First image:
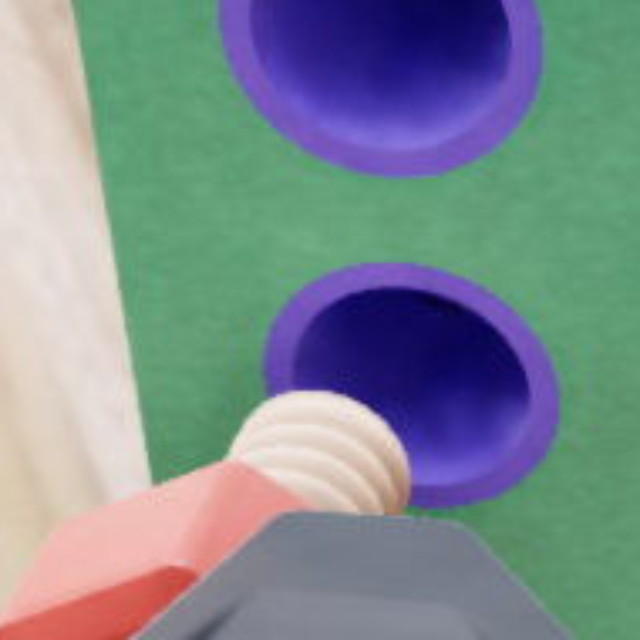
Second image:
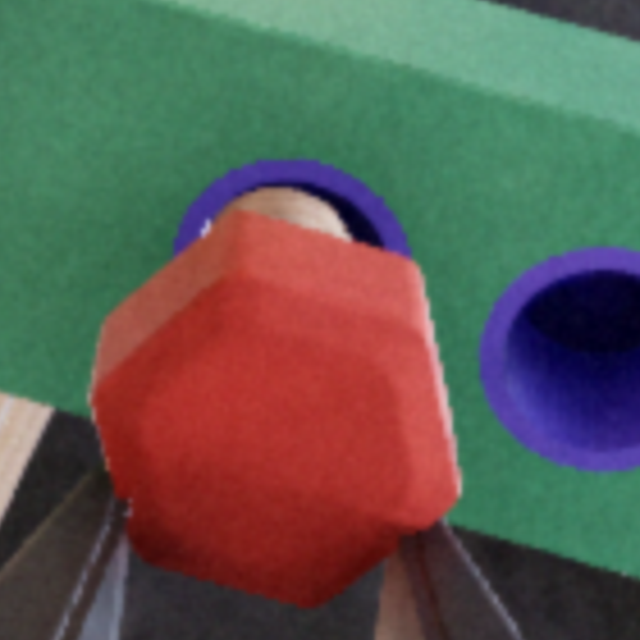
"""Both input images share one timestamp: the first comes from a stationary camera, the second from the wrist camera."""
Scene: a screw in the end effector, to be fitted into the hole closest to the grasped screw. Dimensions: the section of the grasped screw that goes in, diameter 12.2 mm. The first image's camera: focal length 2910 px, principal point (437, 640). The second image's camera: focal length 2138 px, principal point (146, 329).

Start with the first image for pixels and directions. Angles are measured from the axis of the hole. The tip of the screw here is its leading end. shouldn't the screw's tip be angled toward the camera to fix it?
yes
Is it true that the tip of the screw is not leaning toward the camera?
Yes
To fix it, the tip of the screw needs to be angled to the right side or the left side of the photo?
It needs to be angled to the left side.
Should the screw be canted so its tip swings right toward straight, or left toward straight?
Left
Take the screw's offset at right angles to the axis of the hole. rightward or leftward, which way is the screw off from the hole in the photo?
leftward
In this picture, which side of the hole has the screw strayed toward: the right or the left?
It has strayed toward the left.
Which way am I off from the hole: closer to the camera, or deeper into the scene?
Deeper into the scene.
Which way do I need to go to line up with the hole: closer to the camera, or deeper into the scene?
Closer to the camera.
